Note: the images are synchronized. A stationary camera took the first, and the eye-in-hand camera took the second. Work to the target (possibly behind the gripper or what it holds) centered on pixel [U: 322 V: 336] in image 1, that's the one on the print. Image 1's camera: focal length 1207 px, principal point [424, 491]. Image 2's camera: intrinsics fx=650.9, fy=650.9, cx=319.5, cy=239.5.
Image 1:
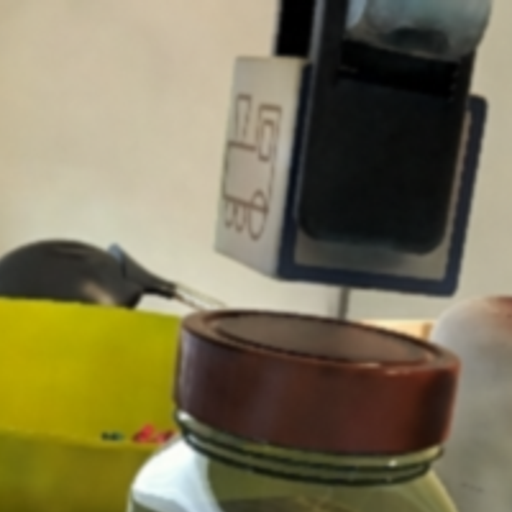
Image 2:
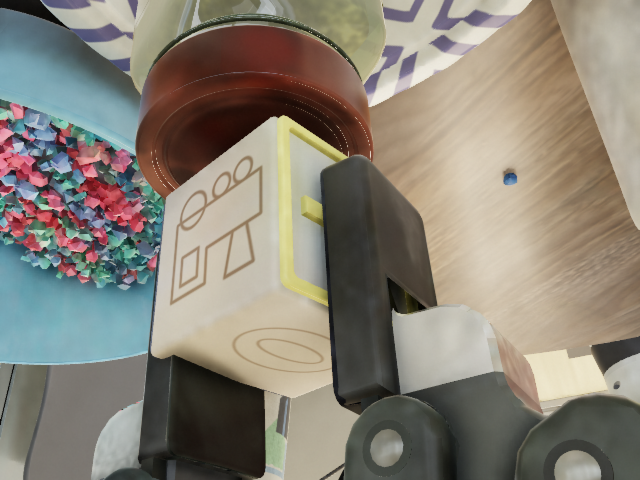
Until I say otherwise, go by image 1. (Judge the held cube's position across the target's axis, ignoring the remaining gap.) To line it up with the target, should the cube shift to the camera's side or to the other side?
the camera's side

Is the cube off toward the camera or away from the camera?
away from the camera
